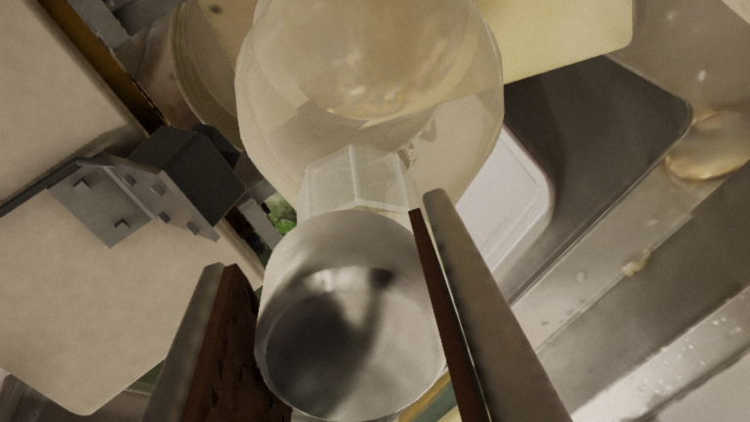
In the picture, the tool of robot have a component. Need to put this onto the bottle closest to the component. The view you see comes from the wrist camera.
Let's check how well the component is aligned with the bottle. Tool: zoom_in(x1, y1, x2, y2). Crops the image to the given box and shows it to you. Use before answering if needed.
zoom_in(220, 92, 550, 422)
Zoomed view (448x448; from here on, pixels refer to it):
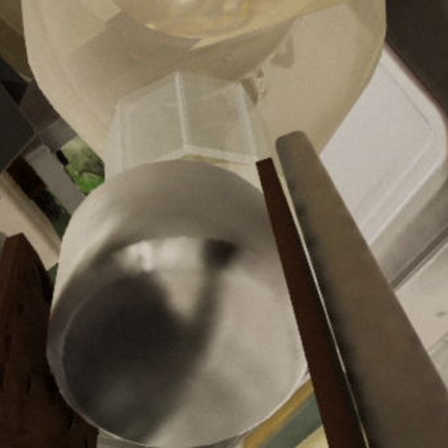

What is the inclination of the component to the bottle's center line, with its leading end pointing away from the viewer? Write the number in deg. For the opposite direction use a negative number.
15.1

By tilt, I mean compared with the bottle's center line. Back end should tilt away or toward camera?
away

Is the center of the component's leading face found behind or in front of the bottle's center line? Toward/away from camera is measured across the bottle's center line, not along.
behind

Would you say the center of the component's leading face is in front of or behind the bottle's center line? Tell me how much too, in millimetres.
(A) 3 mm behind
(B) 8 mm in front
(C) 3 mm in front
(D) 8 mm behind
A

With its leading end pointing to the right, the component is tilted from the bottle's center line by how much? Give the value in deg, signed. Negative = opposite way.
0.6

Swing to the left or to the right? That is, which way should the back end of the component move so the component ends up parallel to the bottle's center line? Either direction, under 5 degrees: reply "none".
none

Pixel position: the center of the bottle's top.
(195, 214)

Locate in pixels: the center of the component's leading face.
(175, 261)

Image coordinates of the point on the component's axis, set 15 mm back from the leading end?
(179, 332)

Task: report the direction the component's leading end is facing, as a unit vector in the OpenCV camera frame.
[-0.07, -0.45, 0.89]

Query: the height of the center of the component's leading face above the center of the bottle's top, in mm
6 mm

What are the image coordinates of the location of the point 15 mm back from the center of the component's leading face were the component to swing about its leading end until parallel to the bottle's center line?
(183, 356)

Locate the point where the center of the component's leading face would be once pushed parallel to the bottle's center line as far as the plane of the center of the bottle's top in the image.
(172, 230)
